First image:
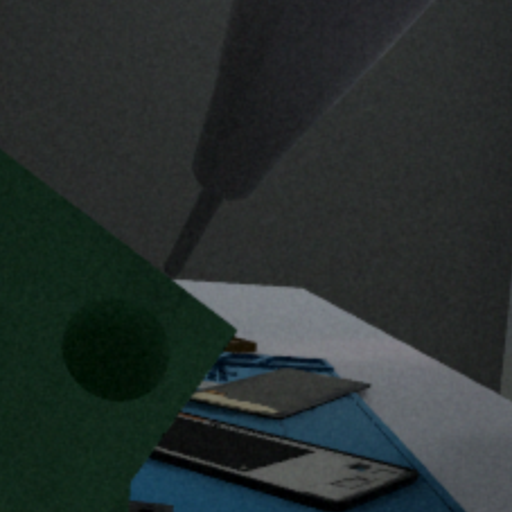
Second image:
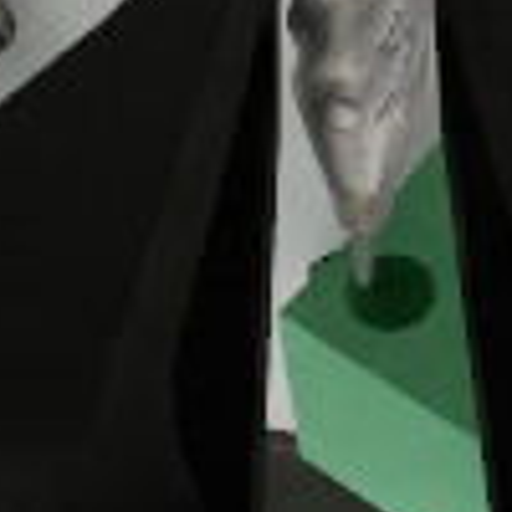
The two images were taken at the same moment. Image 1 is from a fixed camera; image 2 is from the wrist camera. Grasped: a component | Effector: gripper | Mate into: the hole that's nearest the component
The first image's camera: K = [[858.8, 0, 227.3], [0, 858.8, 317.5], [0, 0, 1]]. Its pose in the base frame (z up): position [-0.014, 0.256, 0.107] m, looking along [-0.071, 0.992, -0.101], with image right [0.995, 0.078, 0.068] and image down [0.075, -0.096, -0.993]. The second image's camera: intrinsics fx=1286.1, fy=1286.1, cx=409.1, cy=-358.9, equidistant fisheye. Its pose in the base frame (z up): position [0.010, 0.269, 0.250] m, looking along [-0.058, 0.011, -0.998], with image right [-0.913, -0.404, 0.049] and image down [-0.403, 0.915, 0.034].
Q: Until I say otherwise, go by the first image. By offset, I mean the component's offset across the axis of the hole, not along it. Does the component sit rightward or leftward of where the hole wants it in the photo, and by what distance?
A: Rightward, 2.9 mm

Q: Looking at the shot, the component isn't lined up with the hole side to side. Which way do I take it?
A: Left
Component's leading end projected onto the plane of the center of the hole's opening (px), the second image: (365, 321)
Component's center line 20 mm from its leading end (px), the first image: (234, 155)
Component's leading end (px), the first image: (172, 268)
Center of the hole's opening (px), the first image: (117, 348)

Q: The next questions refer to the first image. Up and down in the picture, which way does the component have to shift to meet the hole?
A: Down
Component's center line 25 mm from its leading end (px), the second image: (361, 182)
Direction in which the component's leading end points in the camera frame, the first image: [-0.32, 0.45, 0.83]
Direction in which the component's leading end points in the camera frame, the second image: [-0.02, 0.82, 0.58]
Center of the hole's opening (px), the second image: (390, 291)

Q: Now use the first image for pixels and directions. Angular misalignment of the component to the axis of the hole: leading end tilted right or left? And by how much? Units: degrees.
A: 1 degree right

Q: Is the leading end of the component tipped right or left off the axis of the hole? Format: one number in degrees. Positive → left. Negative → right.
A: -1

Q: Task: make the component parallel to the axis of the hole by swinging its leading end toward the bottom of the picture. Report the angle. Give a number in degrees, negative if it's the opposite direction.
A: -4

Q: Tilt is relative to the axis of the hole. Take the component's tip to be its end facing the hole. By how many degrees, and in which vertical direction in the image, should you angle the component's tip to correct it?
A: 4° up
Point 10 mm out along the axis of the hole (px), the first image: (138, 314)
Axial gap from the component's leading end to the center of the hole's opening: 12.1 mm
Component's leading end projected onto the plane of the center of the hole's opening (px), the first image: (143, 313)
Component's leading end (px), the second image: (363, 278)

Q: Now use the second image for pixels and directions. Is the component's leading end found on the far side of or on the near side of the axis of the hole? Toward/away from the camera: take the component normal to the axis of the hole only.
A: Near side

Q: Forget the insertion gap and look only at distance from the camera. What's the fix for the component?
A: Move it away from the camera.
